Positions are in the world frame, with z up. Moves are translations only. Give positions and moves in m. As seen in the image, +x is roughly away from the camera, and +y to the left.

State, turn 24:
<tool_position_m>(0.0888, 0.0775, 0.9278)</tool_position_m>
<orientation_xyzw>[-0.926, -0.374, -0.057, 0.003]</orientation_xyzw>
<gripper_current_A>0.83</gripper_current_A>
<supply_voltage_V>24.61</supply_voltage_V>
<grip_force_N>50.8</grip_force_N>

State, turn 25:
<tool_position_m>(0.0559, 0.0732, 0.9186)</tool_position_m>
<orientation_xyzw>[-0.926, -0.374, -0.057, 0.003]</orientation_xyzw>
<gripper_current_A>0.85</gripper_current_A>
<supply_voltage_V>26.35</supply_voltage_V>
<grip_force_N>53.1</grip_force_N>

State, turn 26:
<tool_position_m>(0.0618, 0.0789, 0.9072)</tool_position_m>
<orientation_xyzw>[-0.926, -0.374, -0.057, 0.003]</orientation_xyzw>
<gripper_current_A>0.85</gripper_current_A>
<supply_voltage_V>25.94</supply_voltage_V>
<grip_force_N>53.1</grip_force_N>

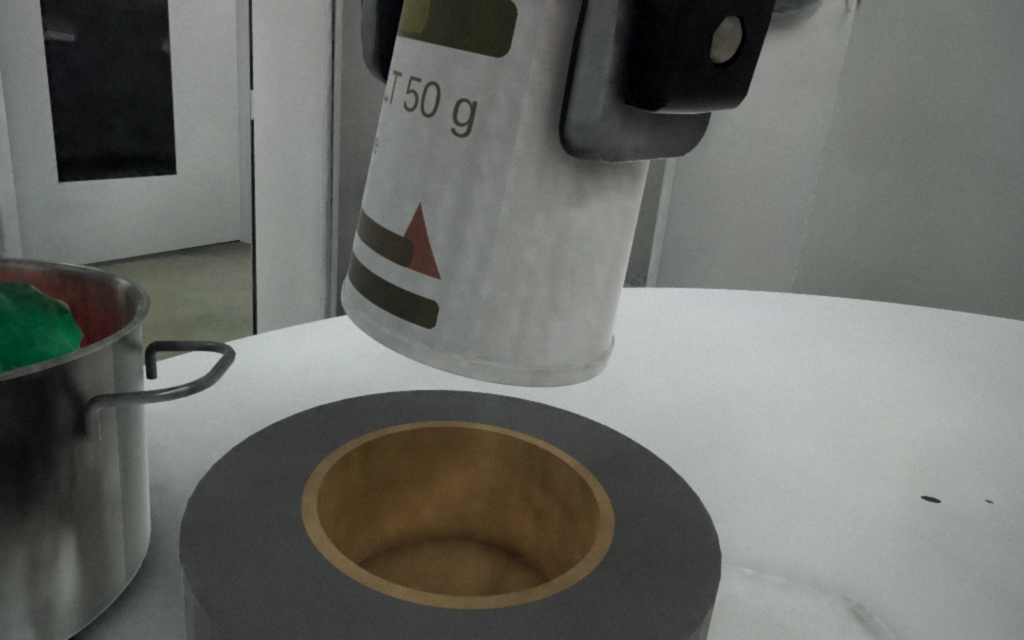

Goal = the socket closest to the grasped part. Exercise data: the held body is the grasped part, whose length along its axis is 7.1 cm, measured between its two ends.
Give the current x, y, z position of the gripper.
(0.0618, 0.0789, 0.9072)
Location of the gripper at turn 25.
(0.0559, 0.0732, 0.9186)
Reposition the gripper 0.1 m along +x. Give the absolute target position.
(0.1618, 0.0789, 0.9072)
